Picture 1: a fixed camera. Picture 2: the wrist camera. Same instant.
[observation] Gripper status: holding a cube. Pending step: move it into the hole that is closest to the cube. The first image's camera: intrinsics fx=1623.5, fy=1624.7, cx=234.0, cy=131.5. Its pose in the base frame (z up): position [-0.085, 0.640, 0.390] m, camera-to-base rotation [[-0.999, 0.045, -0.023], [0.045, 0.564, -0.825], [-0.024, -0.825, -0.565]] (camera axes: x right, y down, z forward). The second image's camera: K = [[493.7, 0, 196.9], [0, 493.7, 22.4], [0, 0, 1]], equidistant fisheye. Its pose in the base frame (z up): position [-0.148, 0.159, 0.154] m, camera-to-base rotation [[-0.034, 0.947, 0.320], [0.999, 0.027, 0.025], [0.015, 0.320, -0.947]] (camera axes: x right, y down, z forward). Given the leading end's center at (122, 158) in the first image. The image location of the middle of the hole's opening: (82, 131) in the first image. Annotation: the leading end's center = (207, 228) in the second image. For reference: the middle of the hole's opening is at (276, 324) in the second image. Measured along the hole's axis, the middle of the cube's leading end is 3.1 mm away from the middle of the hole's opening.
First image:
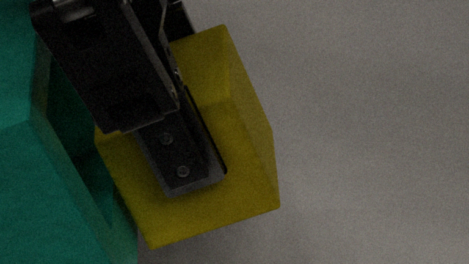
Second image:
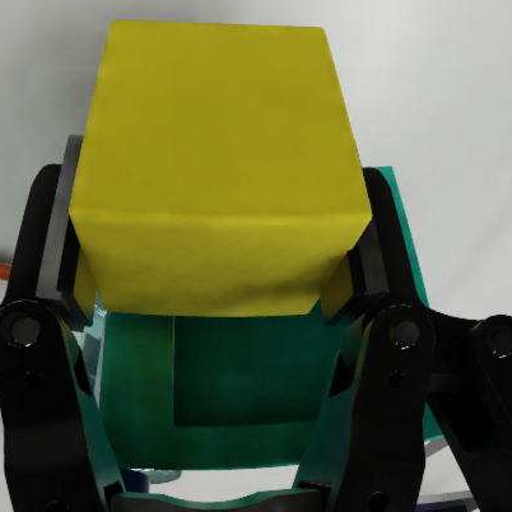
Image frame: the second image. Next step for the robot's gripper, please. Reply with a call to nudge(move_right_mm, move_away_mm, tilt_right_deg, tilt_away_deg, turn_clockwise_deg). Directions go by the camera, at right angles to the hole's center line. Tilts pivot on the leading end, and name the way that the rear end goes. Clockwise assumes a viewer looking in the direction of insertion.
nudge(24.1, -19.8, 0, -1, -1)

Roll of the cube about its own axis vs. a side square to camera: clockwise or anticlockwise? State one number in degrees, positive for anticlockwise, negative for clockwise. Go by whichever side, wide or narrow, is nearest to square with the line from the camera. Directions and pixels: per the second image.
5.3

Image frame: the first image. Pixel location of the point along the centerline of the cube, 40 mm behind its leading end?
(227, 122)

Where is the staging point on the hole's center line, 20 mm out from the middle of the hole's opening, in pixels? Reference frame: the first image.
(136, 112)

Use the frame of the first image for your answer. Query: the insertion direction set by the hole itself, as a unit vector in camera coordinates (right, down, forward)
[-0.93, 0.33, 0.18]

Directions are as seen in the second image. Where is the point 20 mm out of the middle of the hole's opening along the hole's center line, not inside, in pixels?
(292, 299)

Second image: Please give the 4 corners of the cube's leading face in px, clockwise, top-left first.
(124, 150), (290, 154), (309, 315), (103, 312)

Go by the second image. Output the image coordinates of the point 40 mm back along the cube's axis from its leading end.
(217, 135)

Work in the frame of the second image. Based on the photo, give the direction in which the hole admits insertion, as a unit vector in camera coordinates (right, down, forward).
[-0.04, 0.78, 0.63]

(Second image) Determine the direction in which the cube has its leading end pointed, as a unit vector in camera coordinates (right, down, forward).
[-0.03, 0.79, 0.62]

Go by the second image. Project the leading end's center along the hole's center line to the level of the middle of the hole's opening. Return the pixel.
(206, 233)

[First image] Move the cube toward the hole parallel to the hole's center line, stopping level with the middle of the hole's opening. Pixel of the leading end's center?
(114, 161)
